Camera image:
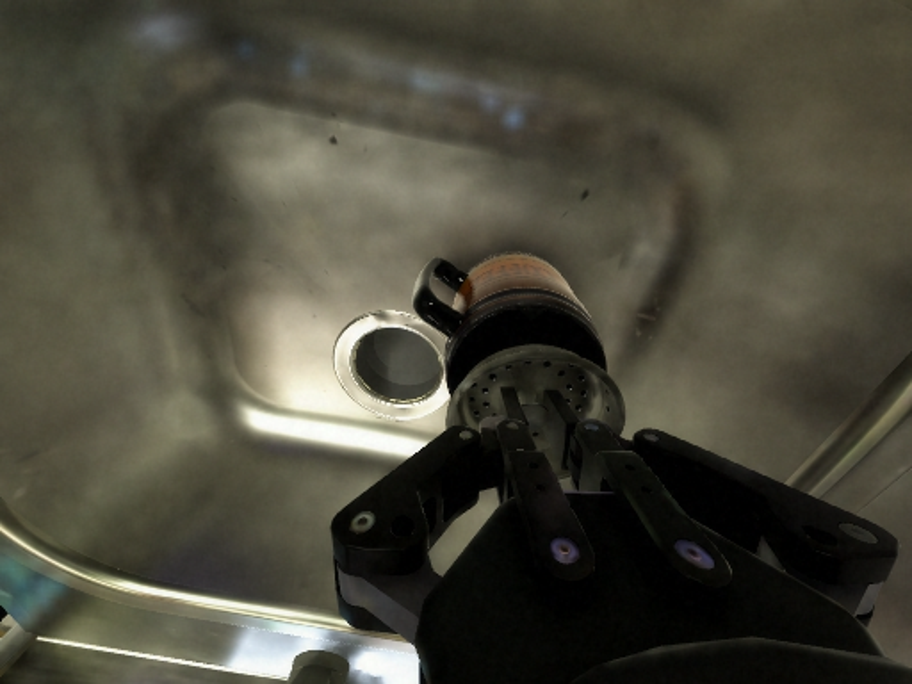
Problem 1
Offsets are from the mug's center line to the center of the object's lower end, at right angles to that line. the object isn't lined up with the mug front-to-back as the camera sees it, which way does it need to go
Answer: forward, toward the camera

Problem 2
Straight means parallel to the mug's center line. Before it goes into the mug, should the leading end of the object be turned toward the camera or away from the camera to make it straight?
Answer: away

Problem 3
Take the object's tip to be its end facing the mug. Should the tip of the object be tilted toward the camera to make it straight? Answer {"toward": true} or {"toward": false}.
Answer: {"toward": false}
